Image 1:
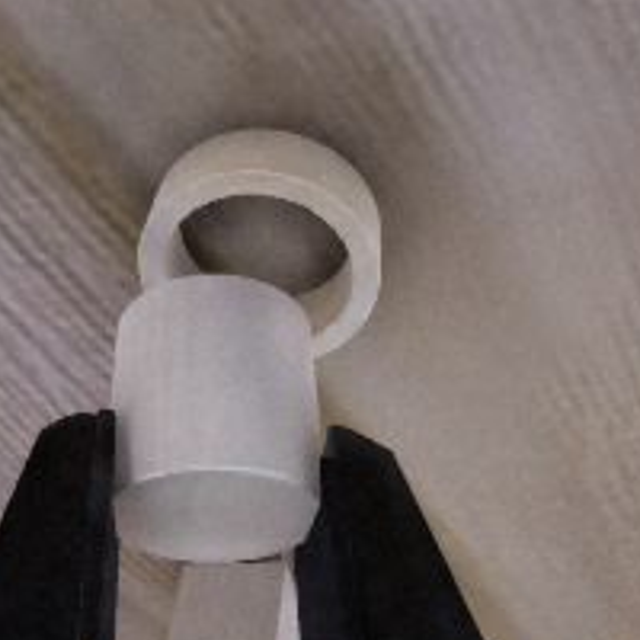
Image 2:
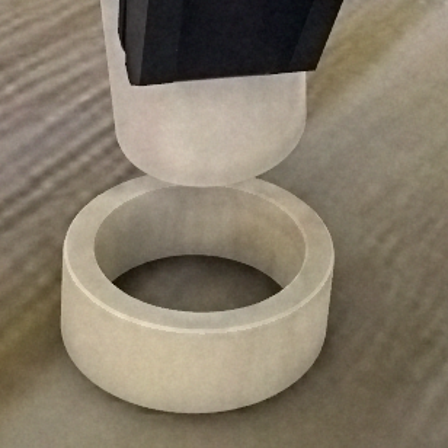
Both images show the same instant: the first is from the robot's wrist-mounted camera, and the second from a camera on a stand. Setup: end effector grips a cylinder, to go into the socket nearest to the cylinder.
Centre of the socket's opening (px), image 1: [257, 277]
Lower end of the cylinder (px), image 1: [214, 337]
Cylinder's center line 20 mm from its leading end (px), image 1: [214, 451]
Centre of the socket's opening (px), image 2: [201, 240]
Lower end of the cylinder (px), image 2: [211, 119]
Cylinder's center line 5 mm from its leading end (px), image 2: [210, 94]
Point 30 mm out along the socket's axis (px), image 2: [213, 68]
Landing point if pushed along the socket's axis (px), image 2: [204, 221]
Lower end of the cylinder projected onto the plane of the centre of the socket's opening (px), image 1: [231, 264]

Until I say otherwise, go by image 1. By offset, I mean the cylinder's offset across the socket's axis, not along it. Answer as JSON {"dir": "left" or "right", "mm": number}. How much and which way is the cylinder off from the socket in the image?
{"dir": "left", "mm": 4.7}

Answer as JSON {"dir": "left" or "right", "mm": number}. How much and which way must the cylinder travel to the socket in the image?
{"dir": "right", "mm": 4.7}

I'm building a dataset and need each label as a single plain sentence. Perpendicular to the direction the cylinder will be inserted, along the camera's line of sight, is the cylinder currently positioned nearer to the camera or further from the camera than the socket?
It is positioned nearer to the camera.

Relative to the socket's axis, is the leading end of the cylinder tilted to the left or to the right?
Left

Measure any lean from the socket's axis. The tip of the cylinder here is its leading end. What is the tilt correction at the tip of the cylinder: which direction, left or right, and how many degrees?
Right, 10°

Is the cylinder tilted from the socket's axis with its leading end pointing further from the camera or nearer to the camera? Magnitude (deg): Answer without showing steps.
9 deg nearer

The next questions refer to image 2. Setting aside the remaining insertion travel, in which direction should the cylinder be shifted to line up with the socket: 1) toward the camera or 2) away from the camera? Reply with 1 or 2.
1

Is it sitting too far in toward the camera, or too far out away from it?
Too far out away from it
